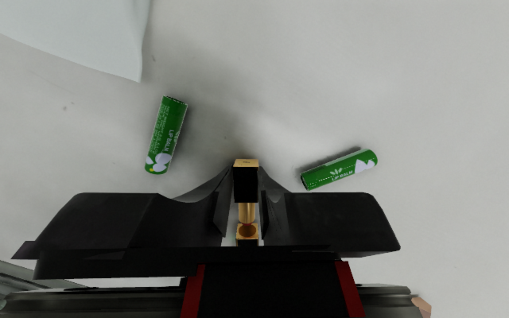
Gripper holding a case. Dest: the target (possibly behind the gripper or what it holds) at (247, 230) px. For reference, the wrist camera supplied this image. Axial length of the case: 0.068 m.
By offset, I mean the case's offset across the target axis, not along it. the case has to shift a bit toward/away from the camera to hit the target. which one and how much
toward, 3.1 mm
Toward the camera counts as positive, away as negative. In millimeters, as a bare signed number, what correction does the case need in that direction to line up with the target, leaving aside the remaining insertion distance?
3.1
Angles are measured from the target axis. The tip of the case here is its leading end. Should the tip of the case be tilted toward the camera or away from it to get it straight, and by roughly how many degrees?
Toward the camera, 2°
